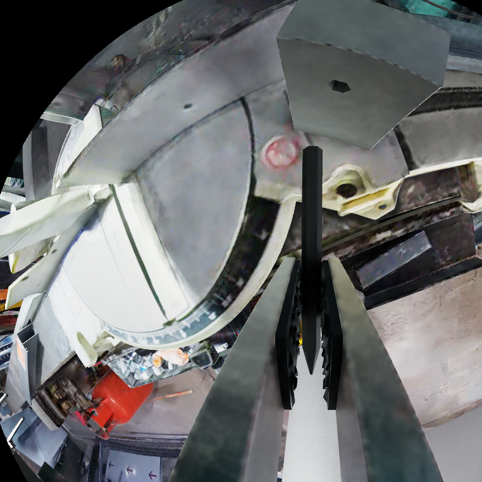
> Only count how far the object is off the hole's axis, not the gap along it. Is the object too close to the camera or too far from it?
Too far

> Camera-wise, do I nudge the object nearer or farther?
nearer

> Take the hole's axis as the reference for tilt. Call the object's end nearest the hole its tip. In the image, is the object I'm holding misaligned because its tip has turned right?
No

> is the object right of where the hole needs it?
no

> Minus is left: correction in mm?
2 mm

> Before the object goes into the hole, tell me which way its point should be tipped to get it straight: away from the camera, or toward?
Toward

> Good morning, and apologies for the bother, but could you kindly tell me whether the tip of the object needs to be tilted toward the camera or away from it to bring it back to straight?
Toward

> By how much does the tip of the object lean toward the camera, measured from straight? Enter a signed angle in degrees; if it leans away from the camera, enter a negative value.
-9°
